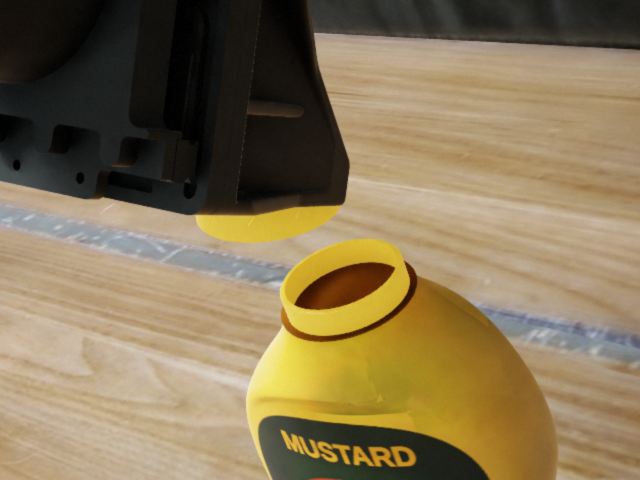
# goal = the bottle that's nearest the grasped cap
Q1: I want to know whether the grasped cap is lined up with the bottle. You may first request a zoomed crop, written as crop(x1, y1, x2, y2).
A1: crop(60, 0, 450, 390)
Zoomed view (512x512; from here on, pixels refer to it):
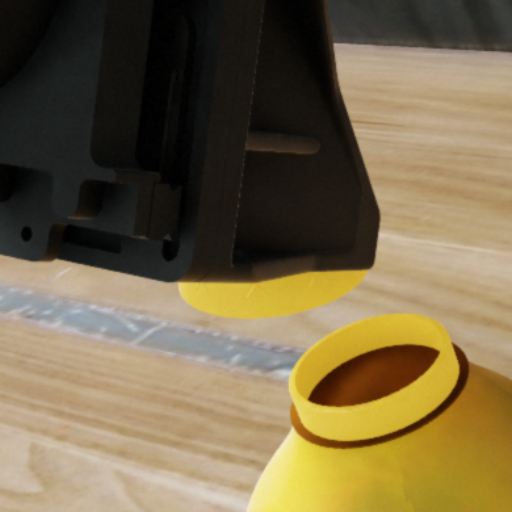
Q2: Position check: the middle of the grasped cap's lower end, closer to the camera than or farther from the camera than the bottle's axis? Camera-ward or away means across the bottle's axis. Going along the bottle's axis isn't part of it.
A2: Farther
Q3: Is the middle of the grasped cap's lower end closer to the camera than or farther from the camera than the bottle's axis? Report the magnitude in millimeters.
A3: Farther, 8.9 mm
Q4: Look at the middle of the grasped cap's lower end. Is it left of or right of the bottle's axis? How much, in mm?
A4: Left, 12.1 mm
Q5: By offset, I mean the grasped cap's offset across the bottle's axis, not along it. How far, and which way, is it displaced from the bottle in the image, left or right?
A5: 12.1 mm left
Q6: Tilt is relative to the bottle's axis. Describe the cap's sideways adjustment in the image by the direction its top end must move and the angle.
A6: Left, 11°
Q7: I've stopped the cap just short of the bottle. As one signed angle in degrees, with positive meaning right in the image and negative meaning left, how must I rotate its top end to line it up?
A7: -11°
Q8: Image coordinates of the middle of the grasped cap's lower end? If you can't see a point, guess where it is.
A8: [274, 274]
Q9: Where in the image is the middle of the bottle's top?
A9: [367, 360]
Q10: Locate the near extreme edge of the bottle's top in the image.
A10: [385, 402]
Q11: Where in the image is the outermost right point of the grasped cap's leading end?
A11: [367, 257]
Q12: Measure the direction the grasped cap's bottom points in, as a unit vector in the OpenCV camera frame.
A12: [0.12, 0.89, 0.45]
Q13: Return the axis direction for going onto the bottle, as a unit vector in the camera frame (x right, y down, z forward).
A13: [0.31, 0.82, 0.48]
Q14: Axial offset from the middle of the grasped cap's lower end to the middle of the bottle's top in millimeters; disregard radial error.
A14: 22.5 mm
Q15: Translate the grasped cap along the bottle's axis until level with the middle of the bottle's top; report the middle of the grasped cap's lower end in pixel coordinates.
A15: [307, 360]
